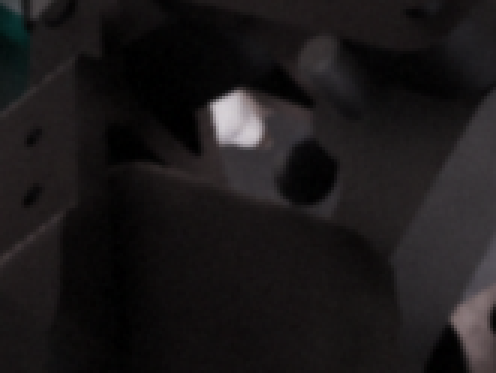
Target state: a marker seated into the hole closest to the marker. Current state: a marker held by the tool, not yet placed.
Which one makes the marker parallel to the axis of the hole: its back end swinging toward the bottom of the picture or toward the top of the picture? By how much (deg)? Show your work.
Leading end at x=267, y=143
20 mm back along its center line: x=221, y=113
If it were straight, that would be at x=225, y=114
The difference has a component of 2.0 px toward the top of the picture
At about 4.84 px/mm, that's 2.0 / 4.84 = 0.4 mm
Its back end leans asin(0.4 / 20) = 1° that way, so its leading end points toward the bottom of the picture
Answer: Down, 1°
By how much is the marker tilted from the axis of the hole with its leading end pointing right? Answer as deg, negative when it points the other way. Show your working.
Leading end at x=267, y=143
20 mm back along its center line: x=221, y=113
If it were straight, that would be at x=225, y=114
The difference has a component of 4.4 px left
At about 4.4 px/mm, that's 4.4 / 4.4 = 1.0 mm
Its back end leans asin(1.0 / 20) = 3° that way, so its leading end points right
Answer: 3
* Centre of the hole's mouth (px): x=305, y=168
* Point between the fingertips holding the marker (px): x=29, y=3
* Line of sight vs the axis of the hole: 28°
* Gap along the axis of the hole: 21.2 mm
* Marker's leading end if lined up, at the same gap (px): x=265, y=141
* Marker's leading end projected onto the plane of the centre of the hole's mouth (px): x=307, y=170
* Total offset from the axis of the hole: 0.7 mm
